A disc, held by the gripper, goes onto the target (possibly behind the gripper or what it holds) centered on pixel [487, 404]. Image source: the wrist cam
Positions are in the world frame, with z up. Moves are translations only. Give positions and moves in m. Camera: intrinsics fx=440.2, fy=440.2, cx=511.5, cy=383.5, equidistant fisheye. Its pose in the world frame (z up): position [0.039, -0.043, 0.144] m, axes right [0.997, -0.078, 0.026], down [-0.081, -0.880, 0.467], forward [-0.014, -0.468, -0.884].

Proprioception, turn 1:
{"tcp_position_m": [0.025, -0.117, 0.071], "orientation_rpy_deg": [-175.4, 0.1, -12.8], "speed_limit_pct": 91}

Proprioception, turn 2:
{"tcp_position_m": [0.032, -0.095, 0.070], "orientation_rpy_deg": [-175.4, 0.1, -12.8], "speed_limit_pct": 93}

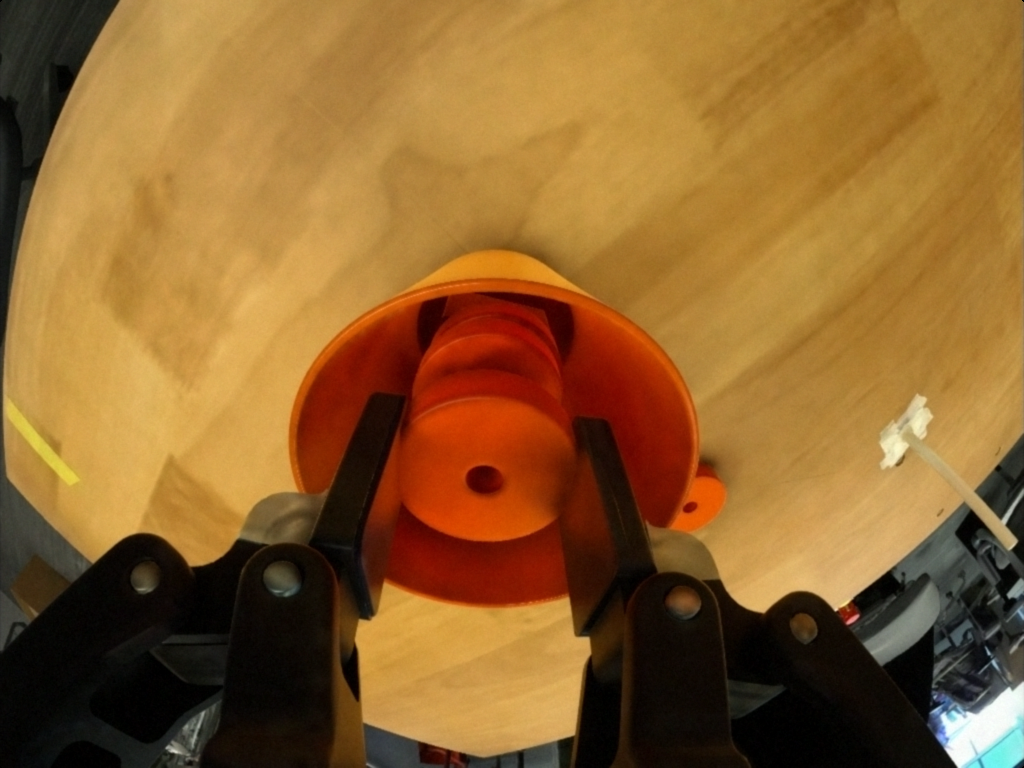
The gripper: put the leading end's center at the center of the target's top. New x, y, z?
[0.032, -0.095, 0.053]
